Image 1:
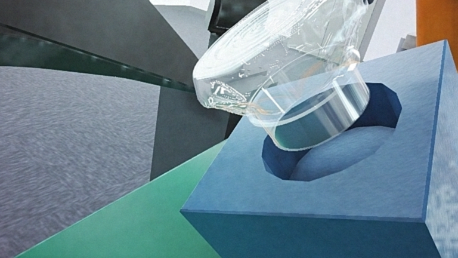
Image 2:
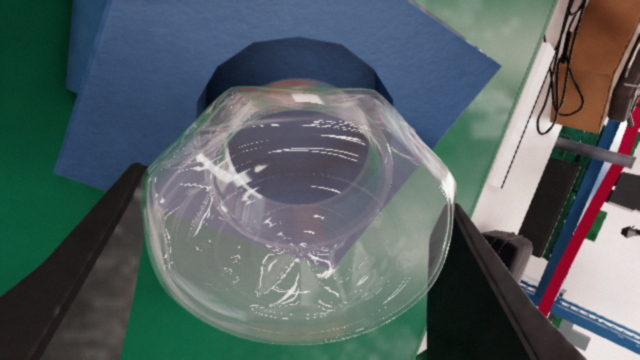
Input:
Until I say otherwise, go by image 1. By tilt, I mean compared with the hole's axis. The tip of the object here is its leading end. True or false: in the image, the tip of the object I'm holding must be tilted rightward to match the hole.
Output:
False
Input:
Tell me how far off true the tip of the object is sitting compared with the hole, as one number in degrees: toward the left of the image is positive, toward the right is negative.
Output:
-3.1°
